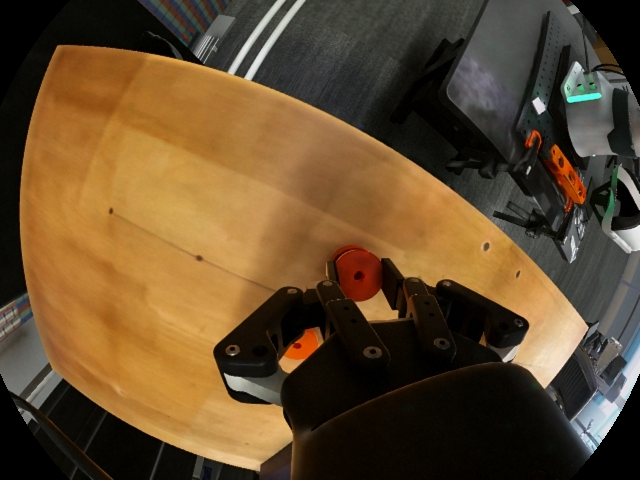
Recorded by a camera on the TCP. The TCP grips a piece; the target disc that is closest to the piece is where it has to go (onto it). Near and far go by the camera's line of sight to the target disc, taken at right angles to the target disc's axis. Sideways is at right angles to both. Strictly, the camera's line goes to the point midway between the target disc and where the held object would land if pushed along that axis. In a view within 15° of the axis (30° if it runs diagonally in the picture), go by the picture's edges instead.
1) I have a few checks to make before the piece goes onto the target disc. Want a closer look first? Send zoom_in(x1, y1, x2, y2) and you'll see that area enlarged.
zoom_in(300, 210, 400, 310)
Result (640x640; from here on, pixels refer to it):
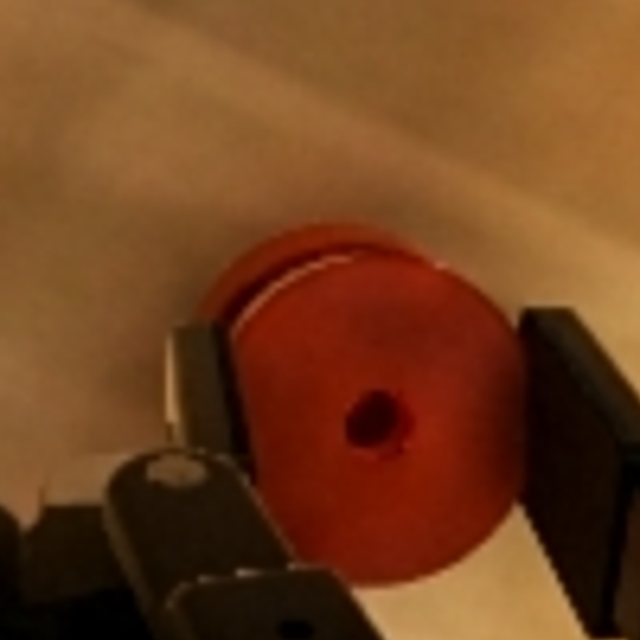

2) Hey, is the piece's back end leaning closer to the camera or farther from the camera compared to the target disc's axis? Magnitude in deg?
19 deg closer

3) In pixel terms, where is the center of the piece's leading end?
(365, 415)

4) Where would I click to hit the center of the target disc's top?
(342, 389)

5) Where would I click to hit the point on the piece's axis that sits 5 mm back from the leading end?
(372, 420)

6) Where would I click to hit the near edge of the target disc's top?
(276, 261)

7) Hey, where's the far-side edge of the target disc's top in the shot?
(402, 506)

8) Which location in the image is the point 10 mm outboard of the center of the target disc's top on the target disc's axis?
(360, 425)

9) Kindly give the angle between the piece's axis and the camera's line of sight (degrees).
12

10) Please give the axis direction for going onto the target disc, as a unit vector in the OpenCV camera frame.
[-0.08, -0.29, 0.95]

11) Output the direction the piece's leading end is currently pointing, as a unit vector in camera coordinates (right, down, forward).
[-0.02, 0.03, 1.00]

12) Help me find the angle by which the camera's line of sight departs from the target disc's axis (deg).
28

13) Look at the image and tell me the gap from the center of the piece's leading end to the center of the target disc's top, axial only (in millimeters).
8.7

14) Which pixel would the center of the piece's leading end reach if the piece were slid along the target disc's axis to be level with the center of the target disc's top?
(349, 384)

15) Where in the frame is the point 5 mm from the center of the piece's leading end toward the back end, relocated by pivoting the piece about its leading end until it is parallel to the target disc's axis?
(375, 434)
